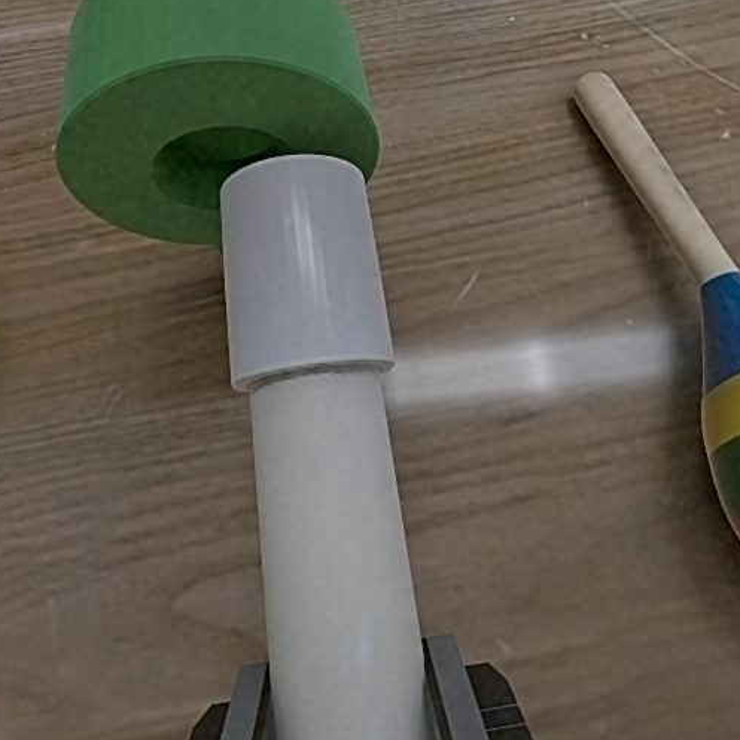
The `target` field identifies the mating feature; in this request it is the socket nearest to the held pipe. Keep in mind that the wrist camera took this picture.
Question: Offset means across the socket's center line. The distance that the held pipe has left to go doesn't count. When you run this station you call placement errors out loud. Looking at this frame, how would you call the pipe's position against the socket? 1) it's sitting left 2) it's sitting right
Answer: 2

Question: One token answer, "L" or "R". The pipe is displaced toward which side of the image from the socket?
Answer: R

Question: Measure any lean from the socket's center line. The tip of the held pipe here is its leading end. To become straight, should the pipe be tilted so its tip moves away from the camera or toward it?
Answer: It should be tilted so its tip moves away from the camera.

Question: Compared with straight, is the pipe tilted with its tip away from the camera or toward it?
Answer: It's tilted with its tip toward the camera.

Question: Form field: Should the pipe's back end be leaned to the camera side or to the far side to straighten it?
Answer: The back end should be leaned 7° to the camera side.
